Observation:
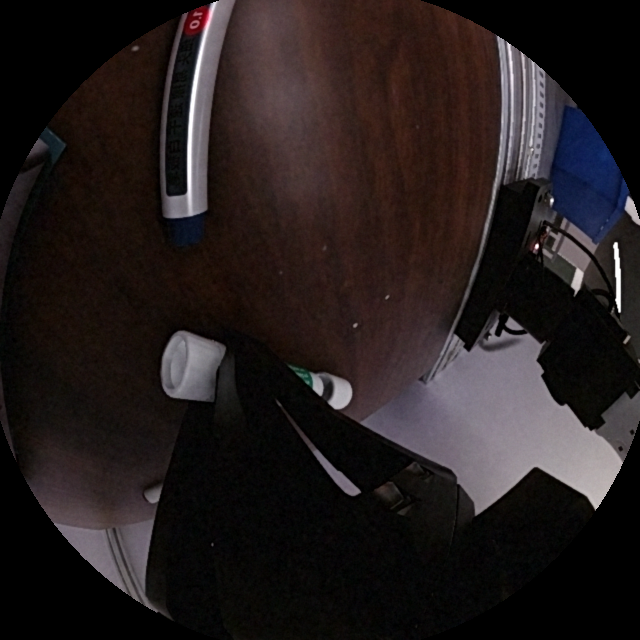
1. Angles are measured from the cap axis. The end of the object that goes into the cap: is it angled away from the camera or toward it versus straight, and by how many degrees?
Away from the camera, 4°

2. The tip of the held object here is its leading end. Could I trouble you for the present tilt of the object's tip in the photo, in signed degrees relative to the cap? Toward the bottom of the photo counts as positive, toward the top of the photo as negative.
-3°

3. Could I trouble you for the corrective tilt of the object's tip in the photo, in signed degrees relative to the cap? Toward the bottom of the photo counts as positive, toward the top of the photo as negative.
+3°

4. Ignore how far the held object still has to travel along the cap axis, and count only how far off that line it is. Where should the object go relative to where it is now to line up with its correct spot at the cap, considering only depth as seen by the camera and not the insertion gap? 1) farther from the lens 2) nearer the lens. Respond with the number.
2
